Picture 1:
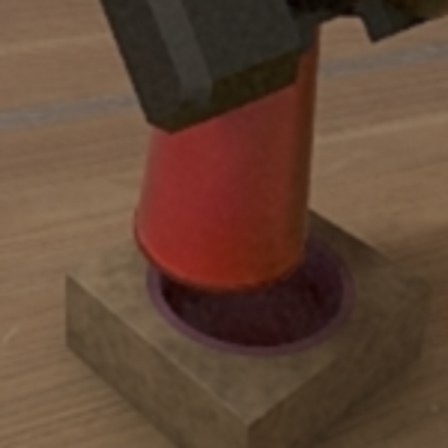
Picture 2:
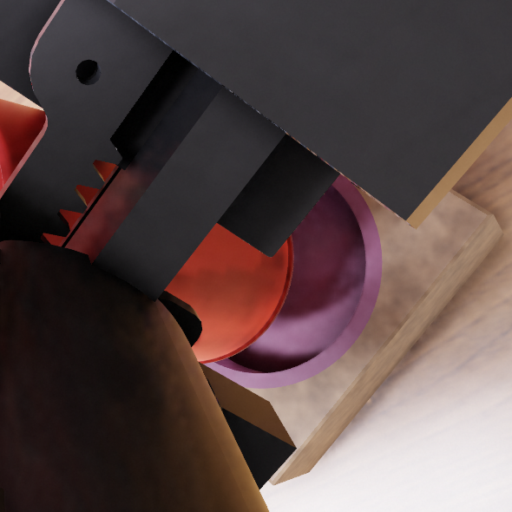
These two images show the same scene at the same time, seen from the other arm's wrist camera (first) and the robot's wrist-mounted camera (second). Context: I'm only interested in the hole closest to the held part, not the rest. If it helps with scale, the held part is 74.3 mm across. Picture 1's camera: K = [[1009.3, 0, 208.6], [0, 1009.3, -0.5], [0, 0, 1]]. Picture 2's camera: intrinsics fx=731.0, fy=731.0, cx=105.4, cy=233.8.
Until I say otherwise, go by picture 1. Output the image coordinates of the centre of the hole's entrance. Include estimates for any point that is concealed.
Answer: (250, 279)
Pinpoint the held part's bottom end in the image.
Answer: (220, 230)
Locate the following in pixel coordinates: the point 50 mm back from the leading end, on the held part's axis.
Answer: (232, 134)
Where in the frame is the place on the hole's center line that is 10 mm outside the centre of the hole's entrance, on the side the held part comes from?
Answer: (252, 261)
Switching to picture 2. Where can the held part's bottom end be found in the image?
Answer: (191, 258)
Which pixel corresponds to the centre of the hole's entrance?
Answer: (255, 264)
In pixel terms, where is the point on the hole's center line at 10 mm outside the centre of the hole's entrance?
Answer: (245, 261)
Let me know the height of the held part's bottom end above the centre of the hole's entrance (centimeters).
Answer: 2.40 cm
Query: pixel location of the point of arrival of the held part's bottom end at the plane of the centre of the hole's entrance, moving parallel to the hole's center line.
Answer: (218, 266)
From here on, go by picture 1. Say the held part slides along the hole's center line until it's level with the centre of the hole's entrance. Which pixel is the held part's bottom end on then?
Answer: (217, 275)
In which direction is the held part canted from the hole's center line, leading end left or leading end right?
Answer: Left
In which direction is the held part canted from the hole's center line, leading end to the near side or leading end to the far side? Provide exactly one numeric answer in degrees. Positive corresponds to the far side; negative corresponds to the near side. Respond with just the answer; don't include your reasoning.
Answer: 3.6
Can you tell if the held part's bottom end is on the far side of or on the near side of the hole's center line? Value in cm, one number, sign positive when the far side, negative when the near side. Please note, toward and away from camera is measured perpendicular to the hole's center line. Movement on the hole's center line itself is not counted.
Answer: 0.06
